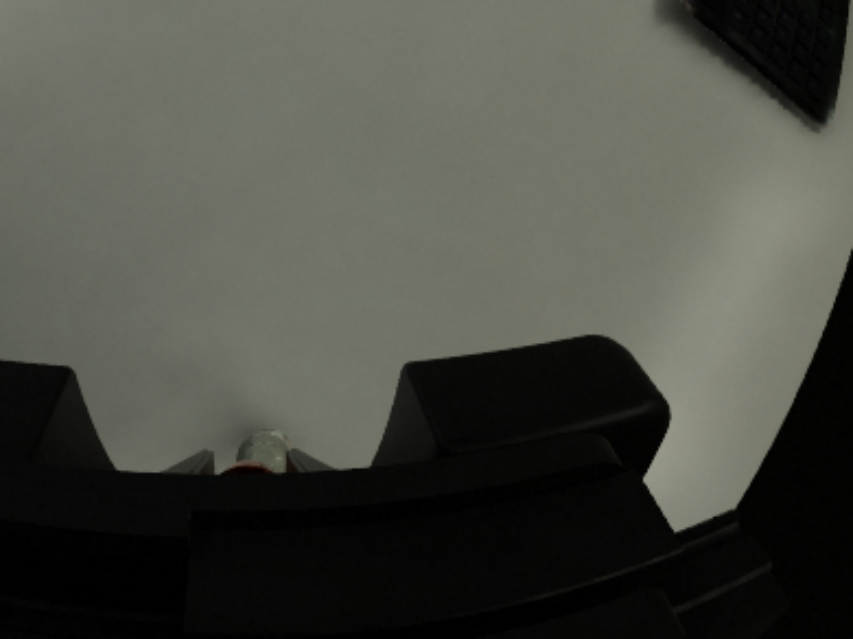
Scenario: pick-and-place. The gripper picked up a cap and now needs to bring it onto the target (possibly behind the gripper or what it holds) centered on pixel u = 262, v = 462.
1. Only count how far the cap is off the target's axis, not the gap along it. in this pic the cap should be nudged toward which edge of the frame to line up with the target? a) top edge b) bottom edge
a
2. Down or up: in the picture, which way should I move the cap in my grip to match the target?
up
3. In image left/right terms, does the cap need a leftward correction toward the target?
No
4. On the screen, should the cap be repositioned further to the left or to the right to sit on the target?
It should be repositioned further to the right.
